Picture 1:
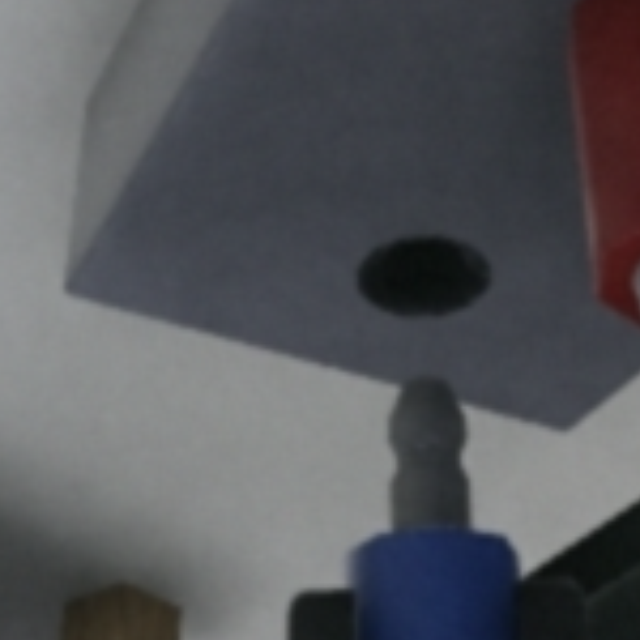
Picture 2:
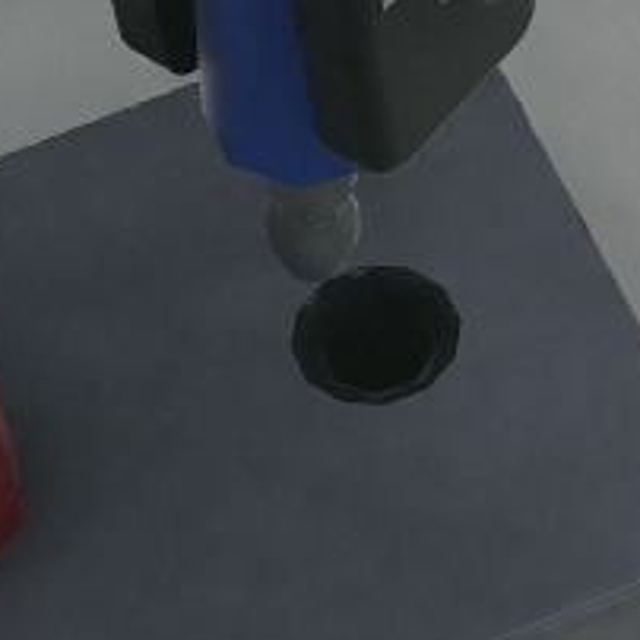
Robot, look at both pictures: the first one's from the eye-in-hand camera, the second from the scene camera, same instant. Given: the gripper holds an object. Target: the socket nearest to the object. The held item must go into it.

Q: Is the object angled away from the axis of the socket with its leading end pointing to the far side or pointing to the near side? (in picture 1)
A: Near side

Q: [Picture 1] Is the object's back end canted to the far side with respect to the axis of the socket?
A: Yes

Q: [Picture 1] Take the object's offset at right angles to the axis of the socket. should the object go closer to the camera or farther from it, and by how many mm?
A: farther from the camera, 6 mm

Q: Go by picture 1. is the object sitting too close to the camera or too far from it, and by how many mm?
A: too close to the camera, 6 mm
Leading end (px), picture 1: (425, 385)
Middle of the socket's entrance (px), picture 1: (423, 278)
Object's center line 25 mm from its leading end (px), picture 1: (434, 623)
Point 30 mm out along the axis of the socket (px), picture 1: (434, 515)
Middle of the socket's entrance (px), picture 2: (375, 334)
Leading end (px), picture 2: (314, 262)
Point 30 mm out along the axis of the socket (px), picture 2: (336, 129)
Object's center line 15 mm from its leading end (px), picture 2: (308, 140)
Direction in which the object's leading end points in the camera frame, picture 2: [0.00, 0.62, 0.79]
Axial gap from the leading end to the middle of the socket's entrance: 18 mm
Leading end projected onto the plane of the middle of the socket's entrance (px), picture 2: (338, 382)
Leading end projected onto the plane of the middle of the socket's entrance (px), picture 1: (419, 245)

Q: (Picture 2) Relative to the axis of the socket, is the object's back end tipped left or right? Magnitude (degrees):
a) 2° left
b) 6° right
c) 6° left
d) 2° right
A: b

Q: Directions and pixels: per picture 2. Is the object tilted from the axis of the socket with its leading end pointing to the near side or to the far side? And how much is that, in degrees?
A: Near side, 6°

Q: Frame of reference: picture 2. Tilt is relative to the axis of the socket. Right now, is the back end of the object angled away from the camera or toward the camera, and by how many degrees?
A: Away from the camera, 6 degrees
